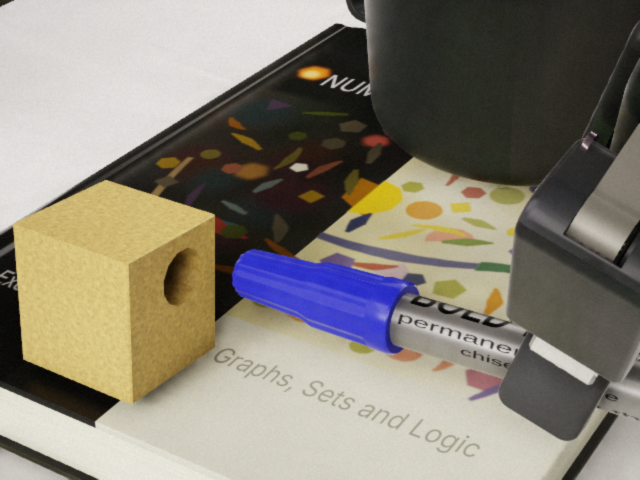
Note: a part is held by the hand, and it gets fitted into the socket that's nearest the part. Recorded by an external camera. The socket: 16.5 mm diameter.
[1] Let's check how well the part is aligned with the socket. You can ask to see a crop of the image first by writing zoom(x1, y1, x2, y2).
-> zoom(60, 140, 350, 430)
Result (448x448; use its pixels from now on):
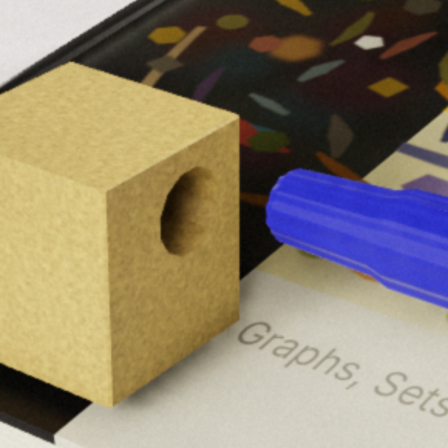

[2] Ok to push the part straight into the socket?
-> Not yet. Shift the part 6.9 mm toward the bottom of the picture and 5.3 mm to the near side. Then guide it straight in.
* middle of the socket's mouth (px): (189, 211)
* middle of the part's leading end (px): (285, 203)
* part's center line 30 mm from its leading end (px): (427, 246)
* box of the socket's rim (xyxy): [160, 166, 217, 256]
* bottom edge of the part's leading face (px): (273, 239)
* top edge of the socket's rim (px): (205, 166)
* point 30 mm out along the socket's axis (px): (326, 259)
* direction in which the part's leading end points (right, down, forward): [-0.84, -0.23, 0.49]
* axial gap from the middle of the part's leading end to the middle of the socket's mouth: 15.1 mm
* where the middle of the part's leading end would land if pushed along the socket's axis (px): (217, 180)
